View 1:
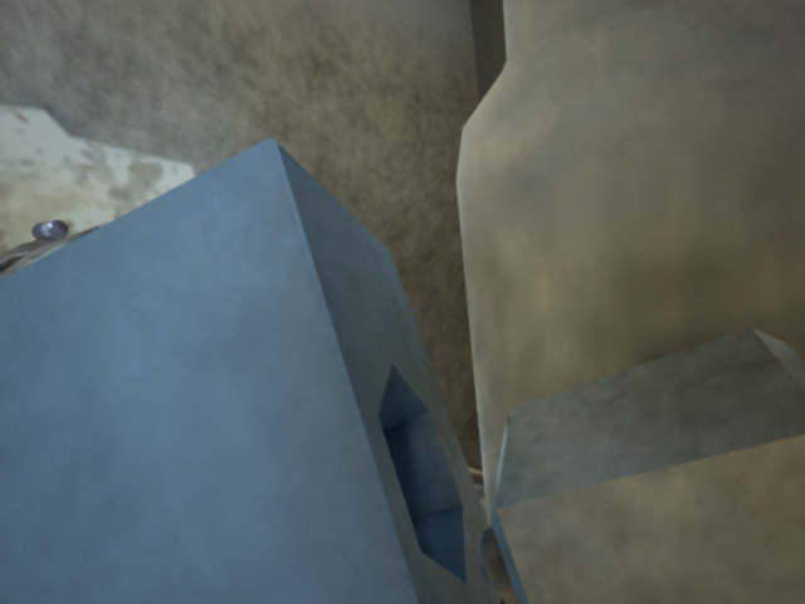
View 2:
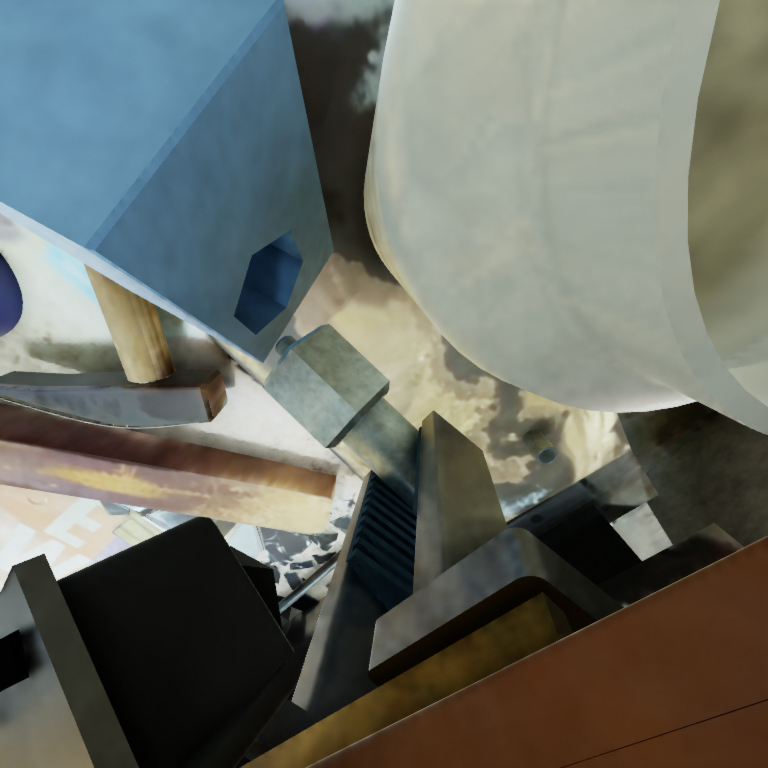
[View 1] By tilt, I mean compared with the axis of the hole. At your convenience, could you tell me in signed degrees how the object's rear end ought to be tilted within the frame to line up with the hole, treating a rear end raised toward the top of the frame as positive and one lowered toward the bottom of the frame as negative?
+3°
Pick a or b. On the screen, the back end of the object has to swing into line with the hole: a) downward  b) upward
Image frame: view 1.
b
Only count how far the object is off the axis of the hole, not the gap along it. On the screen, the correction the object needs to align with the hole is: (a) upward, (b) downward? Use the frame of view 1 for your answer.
(a) upward
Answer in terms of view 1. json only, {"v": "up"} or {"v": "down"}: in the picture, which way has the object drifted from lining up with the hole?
{"v": "down"}
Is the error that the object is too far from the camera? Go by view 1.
No
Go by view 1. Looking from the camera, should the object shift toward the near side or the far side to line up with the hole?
Far side
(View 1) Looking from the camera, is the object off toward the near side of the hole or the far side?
Near side
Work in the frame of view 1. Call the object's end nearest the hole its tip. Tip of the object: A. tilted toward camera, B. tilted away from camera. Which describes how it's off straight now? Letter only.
B
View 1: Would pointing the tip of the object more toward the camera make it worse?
No
